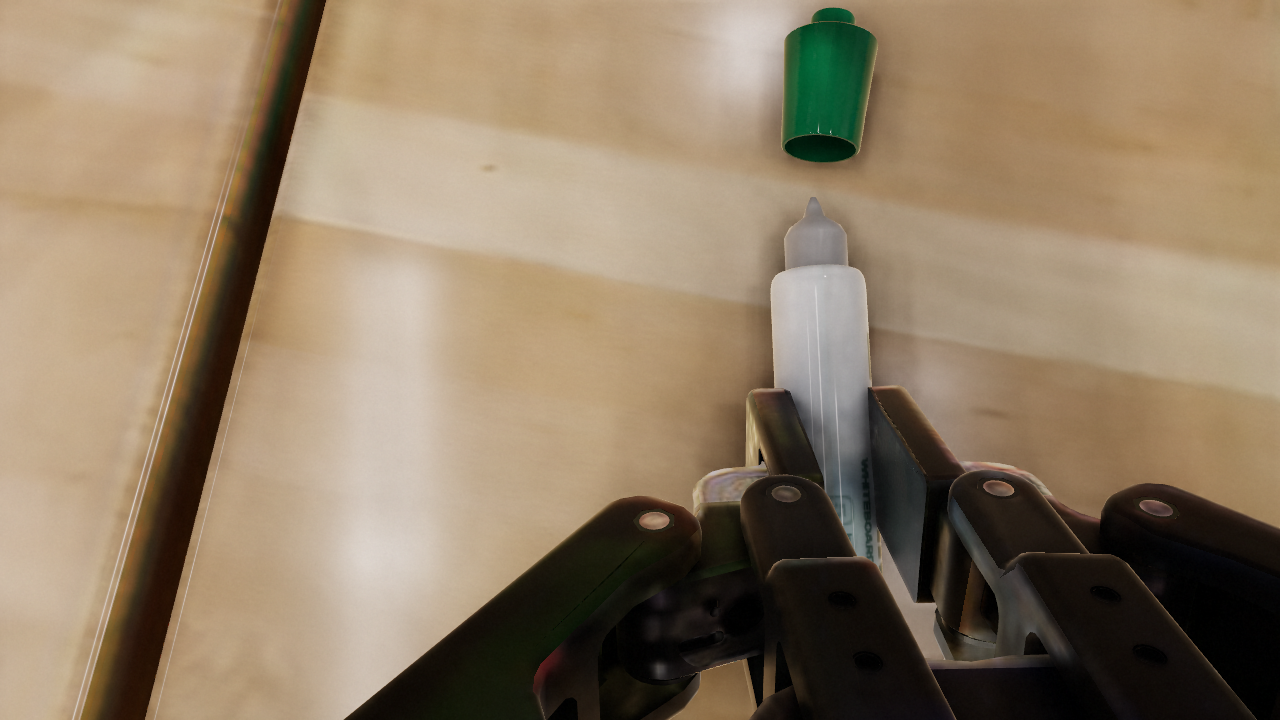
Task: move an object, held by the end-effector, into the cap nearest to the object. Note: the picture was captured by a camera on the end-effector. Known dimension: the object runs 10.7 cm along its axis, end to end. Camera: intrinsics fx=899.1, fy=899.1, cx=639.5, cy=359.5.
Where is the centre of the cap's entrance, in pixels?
[819, 148]
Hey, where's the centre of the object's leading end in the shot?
[813, 197]
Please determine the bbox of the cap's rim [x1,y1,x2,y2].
[784, 134, 855, 162]
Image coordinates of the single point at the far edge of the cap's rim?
[818, 161]
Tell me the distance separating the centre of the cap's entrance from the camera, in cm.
18.3 cm
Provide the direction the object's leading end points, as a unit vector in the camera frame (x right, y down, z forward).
[-0.02, -0.99, 0.15]
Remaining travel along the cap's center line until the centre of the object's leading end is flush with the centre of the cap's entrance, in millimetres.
10.5 mm
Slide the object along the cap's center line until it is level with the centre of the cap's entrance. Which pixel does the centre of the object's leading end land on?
[818, 145]
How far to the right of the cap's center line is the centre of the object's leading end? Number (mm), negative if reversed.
-0.3
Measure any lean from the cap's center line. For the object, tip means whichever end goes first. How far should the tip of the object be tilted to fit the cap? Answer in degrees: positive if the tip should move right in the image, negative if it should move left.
+8°
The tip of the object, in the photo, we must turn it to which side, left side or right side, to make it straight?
right
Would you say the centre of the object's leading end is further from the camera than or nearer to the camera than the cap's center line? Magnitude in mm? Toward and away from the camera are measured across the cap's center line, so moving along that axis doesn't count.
1.7 mm nearer
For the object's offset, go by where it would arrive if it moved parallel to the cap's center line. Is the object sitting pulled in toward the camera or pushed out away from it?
Pulled in toward the camera, 1.7 mm.
